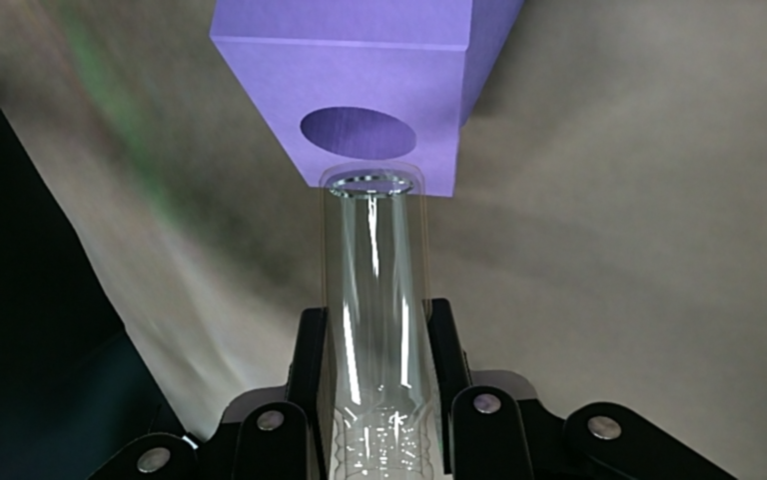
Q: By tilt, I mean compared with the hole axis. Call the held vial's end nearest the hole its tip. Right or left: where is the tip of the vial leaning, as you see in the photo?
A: left

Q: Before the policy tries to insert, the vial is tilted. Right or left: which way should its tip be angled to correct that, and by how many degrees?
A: Right, 9 degrees

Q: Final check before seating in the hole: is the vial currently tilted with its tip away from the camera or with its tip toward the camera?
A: It is tilted with its tip 6° toward the camera.

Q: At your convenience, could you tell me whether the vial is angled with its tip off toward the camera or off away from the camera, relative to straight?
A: Toward

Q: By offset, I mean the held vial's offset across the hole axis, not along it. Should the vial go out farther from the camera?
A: Yes

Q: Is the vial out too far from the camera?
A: No

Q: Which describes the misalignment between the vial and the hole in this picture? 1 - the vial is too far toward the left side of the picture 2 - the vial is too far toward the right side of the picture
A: 2

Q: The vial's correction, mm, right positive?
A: -4.4 mm

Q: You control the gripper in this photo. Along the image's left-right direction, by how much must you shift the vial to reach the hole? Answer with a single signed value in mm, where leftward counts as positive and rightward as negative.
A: +4.4 mm
